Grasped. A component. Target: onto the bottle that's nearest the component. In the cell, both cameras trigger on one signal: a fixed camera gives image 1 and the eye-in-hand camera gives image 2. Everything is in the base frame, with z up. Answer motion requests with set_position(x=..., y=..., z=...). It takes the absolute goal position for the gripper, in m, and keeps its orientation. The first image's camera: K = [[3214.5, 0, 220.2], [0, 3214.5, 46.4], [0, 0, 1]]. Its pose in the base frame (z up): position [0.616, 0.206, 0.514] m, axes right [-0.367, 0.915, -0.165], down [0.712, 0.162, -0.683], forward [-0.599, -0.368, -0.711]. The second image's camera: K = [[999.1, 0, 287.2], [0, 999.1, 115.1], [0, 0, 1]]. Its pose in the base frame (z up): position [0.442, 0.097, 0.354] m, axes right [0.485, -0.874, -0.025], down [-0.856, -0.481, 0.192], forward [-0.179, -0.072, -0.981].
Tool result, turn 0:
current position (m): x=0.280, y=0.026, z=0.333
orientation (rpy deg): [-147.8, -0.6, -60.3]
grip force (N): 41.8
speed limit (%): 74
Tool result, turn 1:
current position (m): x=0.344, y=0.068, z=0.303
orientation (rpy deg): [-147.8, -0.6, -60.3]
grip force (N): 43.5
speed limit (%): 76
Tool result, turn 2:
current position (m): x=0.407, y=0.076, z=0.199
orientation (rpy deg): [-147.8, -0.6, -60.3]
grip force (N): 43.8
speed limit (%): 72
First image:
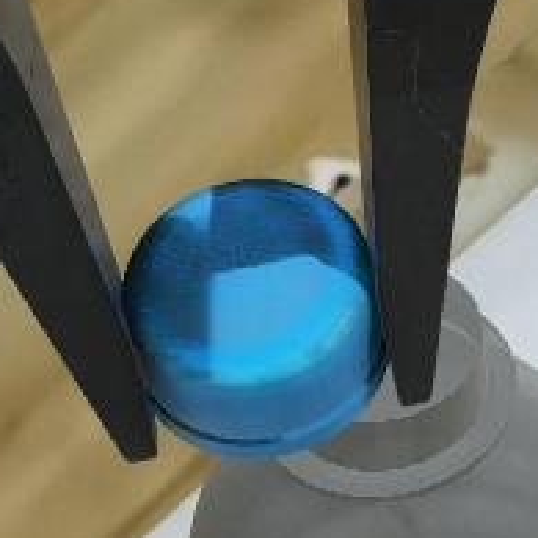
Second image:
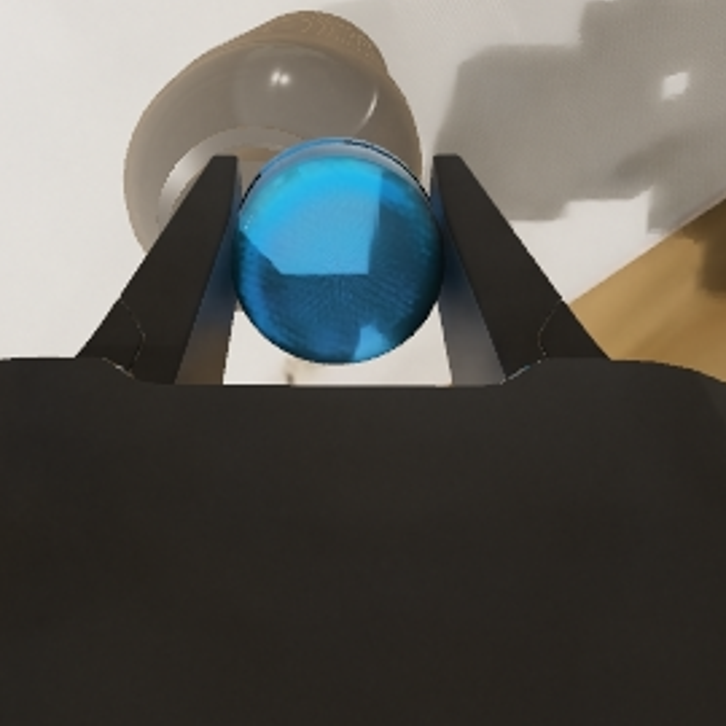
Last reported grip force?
43.8 N

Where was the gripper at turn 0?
x=0.280, y=0.026, z=0.333

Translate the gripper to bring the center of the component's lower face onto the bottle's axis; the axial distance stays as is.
set_position(x=0.399, y=0.088, z=0.199)
